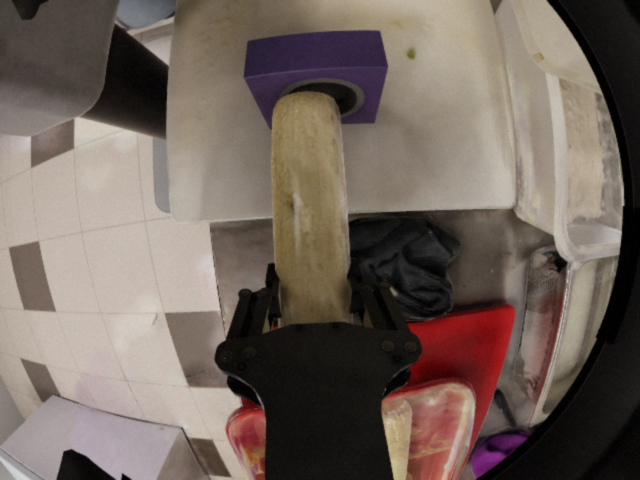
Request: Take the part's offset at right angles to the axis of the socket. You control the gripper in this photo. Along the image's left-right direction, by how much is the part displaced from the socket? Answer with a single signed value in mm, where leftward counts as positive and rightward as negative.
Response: +11 mm
